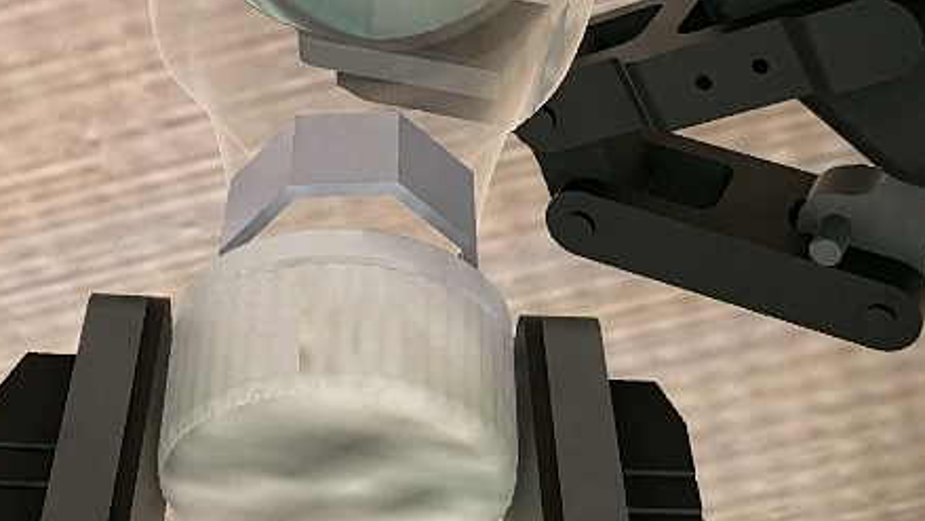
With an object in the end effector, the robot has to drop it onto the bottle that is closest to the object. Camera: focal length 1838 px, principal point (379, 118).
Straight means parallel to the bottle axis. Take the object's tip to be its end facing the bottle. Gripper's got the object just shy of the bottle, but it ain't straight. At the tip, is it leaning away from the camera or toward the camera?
Toward
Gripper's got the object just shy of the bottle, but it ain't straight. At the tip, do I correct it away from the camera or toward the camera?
Away
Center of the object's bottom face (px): (342, 331)
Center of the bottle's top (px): (350, 293)
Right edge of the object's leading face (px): (511, 338)
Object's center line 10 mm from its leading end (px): (339, 424)
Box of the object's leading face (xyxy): [173, 227, 511, 422]
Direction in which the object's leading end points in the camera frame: [0.02, -0.75, 0.66]
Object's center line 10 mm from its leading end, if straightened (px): (339, 399)
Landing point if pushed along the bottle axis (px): (344, 293)
